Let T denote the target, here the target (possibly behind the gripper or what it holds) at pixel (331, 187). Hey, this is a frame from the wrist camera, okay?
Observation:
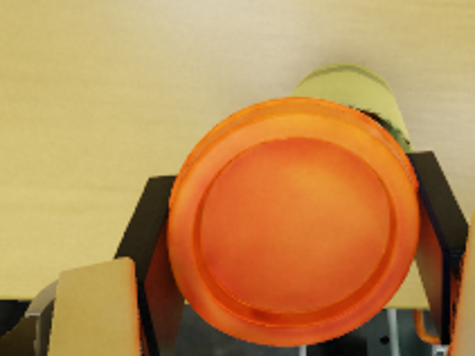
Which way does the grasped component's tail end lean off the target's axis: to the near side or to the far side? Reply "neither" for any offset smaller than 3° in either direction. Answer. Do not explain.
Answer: Near side
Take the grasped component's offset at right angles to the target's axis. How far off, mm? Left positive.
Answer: 8 mm
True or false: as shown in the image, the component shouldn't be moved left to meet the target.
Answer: True
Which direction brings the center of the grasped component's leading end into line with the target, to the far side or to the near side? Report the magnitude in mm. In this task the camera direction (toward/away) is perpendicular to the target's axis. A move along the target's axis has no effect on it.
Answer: Far side, 6 mm
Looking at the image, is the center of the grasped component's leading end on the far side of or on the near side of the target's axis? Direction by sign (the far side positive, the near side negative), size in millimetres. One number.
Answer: -6
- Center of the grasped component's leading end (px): (295, 218)
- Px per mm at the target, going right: 4.0
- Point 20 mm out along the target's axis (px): (331, 233)
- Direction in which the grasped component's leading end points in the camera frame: [-0.10, -0.26, 0.96]
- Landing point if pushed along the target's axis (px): (300, 164)
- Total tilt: 6°
